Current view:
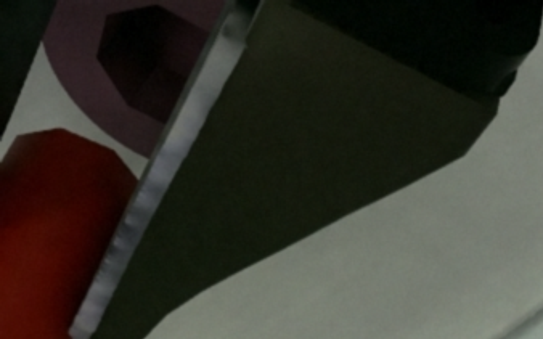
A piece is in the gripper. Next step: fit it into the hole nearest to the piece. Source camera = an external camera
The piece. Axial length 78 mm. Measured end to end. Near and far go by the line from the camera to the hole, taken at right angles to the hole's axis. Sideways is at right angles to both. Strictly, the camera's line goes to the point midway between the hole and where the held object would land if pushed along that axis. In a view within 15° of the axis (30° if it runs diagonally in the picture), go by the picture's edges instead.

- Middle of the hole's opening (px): (169, 72)
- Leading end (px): (79, 175)
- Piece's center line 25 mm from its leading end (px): (5, 312)
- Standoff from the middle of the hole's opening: 28.0 mm
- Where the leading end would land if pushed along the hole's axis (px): (159, 65)

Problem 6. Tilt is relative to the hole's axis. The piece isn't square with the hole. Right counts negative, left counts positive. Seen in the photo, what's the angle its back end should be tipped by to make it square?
6°

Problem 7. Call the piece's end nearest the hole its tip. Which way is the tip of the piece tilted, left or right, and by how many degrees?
Left, 6 degrees

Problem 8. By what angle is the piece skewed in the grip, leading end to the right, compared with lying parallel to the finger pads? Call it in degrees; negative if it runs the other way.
+1

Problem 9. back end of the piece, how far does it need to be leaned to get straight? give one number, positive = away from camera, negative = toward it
-2°

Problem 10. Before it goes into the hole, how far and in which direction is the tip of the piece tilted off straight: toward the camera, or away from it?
2° toward the camera
